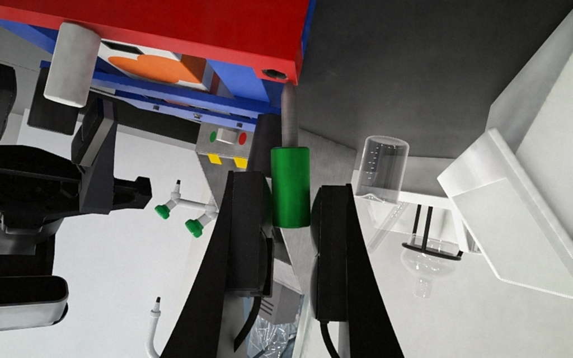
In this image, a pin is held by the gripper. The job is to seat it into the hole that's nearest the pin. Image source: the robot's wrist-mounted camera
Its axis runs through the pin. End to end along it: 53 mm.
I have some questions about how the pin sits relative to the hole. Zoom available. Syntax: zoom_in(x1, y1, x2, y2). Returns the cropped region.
zoom_in(220, 40, 350, 170)
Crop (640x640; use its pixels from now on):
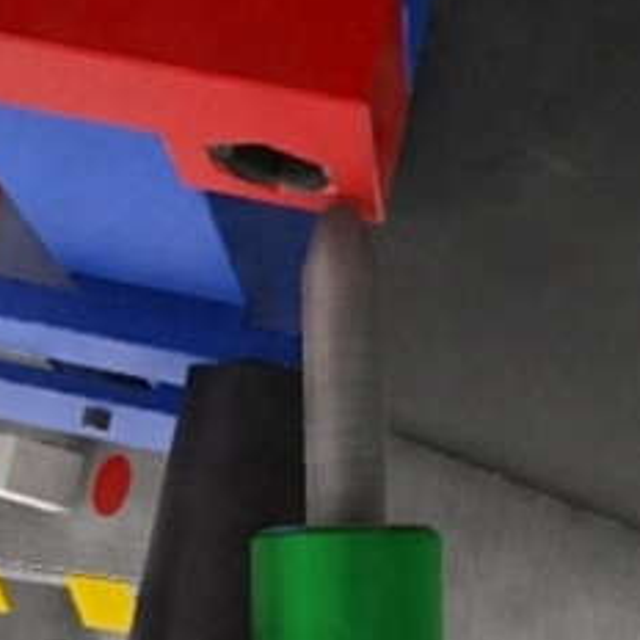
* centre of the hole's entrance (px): [270, 169]
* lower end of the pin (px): [340, 207]
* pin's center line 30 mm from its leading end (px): [348, 609]
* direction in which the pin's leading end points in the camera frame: [-0.02, -1.00, -0.03]
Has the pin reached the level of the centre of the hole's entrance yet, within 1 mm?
yes
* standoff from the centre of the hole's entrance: 1 mm
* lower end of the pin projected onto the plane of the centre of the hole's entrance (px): [342, 198]
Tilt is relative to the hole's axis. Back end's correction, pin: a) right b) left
b
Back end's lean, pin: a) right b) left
a
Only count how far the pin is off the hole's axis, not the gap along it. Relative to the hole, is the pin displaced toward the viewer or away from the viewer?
Away from the viewer
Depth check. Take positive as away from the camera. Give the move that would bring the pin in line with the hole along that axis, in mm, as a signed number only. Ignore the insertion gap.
-3
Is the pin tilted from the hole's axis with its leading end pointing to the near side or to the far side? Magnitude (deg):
near side, 2 deg
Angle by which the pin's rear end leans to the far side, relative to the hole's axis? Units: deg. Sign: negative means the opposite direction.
2
